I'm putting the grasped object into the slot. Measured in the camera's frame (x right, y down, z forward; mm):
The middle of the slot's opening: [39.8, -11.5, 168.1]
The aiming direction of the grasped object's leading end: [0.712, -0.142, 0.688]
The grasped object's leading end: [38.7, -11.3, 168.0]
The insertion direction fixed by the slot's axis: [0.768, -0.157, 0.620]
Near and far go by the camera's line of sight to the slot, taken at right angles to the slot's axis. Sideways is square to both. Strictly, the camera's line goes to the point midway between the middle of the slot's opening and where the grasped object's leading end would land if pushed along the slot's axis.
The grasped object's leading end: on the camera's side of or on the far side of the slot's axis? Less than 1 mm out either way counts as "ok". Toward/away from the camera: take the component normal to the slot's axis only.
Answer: ok

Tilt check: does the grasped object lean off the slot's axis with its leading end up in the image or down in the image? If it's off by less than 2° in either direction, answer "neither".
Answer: neither

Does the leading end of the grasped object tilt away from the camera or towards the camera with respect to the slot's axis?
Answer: away
